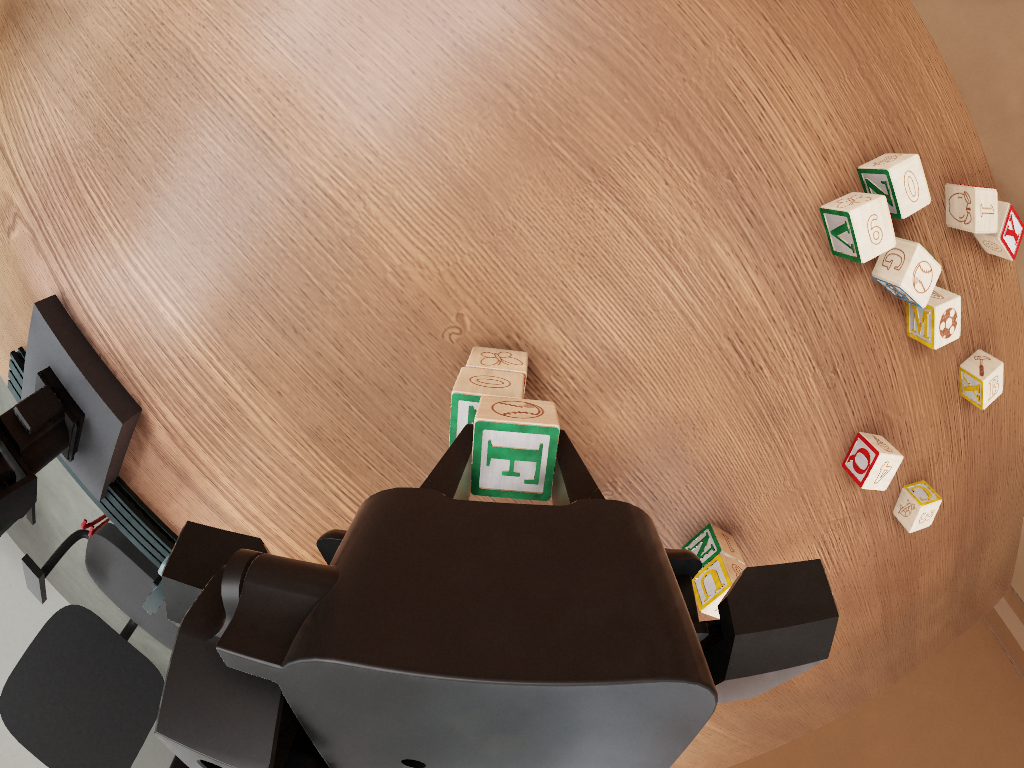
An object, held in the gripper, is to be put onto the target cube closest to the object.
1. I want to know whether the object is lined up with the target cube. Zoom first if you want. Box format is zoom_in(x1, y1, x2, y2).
zoom_in(420, 330, 650, 560)
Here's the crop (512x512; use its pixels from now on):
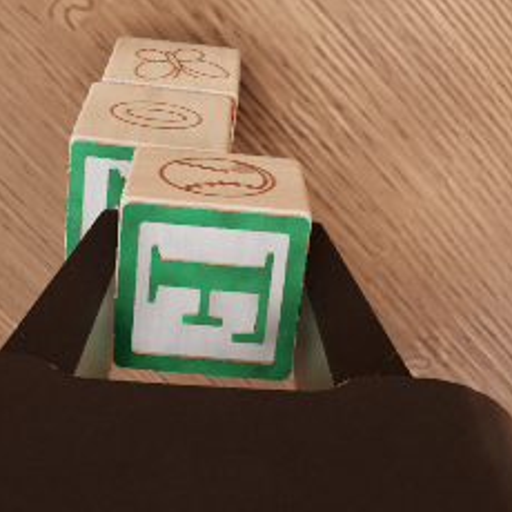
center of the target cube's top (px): (142, 217)
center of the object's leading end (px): (211, 226)
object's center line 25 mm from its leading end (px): (209, 283)
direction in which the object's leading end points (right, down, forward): [0.02, -0.27, 0.96]
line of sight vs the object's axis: 22°
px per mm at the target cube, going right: 5.3
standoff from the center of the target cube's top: 4.5 mm
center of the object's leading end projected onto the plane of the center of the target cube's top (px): (212, 214)

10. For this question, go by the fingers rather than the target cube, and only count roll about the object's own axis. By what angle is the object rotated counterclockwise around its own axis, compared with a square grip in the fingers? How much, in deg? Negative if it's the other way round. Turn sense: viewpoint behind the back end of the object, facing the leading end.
-1

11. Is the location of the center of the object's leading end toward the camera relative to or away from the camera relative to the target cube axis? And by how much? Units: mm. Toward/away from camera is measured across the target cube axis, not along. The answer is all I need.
toward, 3.0 mm

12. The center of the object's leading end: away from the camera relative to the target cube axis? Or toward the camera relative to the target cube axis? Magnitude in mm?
toward, 3.0 mm

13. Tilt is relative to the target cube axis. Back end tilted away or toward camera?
toward

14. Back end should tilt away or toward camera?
away
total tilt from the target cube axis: 9°
